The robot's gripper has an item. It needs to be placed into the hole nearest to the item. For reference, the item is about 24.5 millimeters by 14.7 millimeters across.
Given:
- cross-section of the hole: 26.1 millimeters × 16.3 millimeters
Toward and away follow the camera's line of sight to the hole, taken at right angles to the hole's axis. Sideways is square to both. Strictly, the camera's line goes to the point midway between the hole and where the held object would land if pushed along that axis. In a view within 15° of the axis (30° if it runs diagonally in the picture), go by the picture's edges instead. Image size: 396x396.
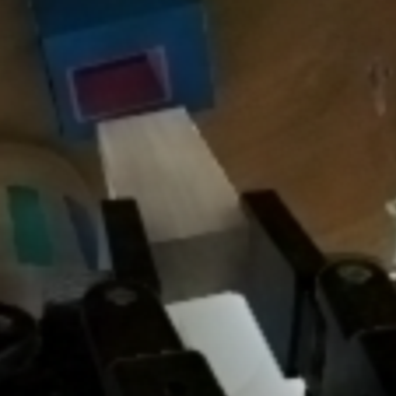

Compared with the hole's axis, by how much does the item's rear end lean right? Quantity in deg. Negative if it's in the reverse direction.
0
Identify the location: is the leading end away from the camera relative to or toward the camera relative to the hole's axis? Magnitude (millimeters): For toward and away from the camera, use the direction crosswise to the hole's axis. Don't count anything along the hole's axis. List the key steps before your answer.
Leading end at (143, 139), hole at (119, 84)
Gap along the axis ≈ 19.0 mm
Pushed straight in, it lands at (129, 106)
Its miss has a component of 23.4 px away from the camera
Scale that way ≈ 2.95 px/mm
Offset = 23.4 / 2.95 = 7.9 mm
Answer: away, 7.9 mm
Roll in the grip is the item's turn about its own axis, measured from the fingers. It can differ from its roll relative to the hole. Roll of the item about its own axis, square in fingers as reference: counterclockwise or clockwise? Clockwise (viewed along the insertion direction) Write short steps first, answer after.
Across its leading end, its midline runs from (99, 147) to (186, 131)
Square in the fingers, that would run from (98, 141) to (187, 137)
So it's rolled about 8° counterclockwise
Answer: counterclockwise
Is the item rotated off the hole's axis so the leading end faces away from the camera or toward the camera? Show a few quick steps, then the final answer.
If it were straight, the item would be seen about 34° from end-on
It's seen about 21° from end-on
Its rear end leans 34 - 21 = 13° toward the camera, so its leading end points away from the camera
Answer: away
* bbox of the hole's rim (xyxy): [70, 49, 167, 118]
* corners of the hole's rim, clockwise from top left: (70, 70), (159, 49), (167, 98), (81, 118)
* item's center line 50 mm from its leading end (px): (174, 215)
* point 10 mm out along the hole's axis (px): (126, 101)
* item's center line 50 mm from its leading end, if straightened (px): (190, 251)
